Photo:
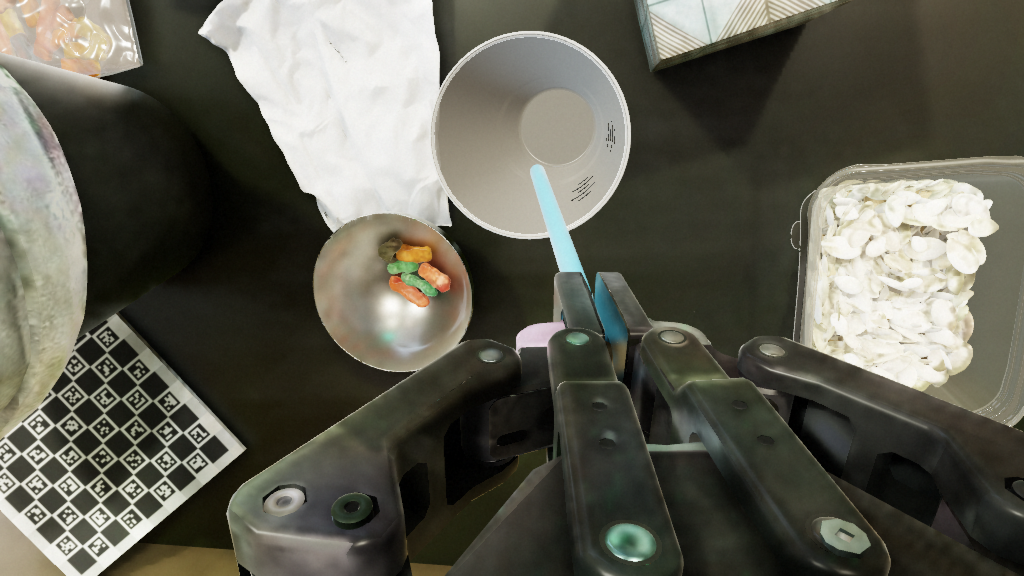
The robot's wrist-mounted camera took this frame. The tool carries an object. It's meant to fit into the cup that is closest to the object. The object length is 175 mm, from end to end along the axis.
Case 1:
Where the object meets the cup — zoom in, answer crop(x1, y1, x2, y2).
crop(300, 0, 770, 470)
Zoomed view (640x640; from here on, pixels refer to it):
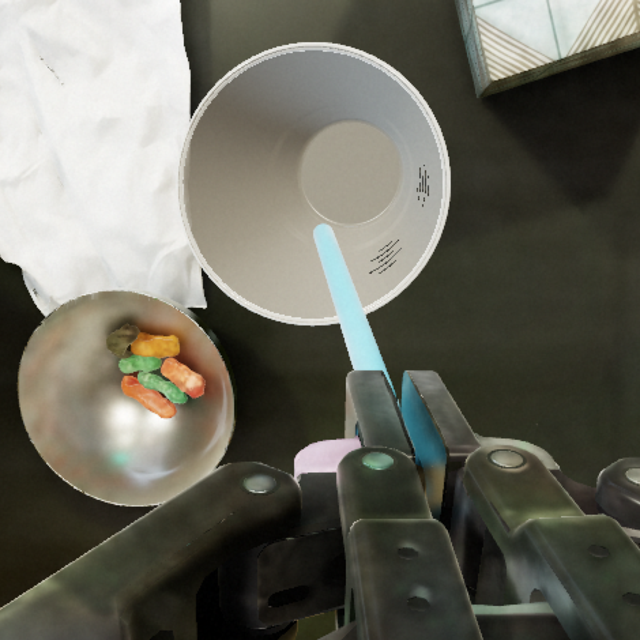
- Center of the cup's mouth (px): [309, 190]
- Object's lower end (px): [322, 232]
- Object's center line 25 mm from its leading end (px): [330, 254]
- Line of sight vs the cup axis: 8 degrees
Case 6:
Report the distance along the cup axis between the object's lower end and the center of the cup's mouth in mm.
Can't tell exactly from nearly end-on: probably 0 to 28 mm. A side view would help.
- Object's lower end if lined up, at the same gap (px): [307, 190]
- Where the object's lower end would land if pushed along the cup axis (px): [324, 232]
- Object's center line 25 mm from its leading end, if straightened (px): [313, 240]
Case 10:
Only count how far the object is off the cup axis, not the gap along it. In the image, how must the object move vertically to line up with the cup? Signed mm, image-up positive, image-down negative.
+14.5 mm
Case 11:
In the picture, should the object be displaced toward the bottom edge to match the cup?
No
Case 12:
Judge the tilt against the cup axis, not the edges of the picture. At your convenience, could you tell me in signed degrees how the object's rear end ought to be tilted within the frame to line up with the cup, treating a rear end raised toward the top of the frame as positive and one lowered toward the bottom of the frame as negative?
+11°
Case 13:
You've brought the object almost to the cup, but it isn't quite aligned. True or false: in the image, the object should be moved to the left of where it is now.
True
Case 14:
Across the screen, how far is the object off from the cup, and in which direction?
5.4 mm to the right
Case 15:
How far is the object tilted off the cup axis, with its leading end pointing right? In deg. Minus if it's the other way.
-12
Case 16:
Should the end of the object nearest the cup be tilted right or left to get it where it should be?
right
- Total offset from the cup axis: 15.5 mm
